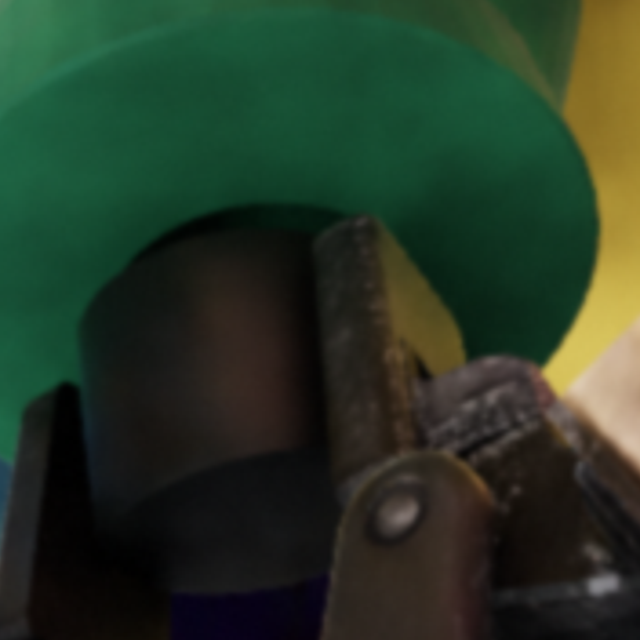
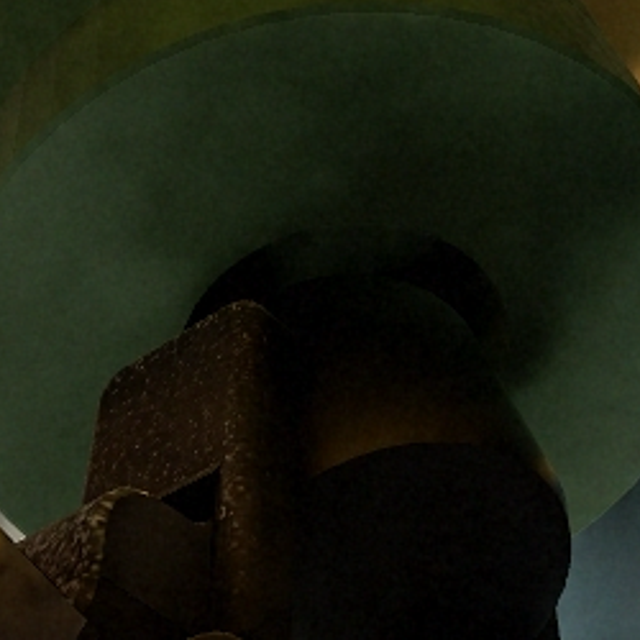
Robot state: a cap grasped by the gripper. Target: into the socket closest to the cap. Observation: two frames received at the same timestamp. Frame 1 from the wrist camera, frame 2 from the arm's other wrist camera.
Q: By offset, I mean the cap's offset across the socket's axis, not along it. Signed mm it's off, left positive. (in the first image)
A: 4 mm
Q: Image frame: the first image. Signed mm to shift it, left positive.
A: -4 mm
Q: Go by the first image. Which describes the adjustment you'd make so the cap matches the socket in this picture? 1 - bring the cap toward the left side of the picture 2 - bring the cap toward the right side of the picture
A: 2
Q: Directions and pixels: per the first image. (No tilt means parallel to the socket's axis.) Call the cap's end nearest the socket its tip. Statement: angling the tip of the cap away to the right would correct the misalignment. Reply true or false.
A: true
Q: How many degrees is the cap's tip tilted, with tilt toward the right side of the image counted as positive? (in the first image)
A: -3°
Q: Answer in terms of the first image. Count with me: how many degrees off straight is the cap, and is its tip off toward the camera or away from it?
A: 8 degrees, toward the camera.
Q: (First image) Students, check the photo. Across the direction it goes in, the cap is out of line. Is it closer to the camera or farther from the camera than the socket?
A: Closer
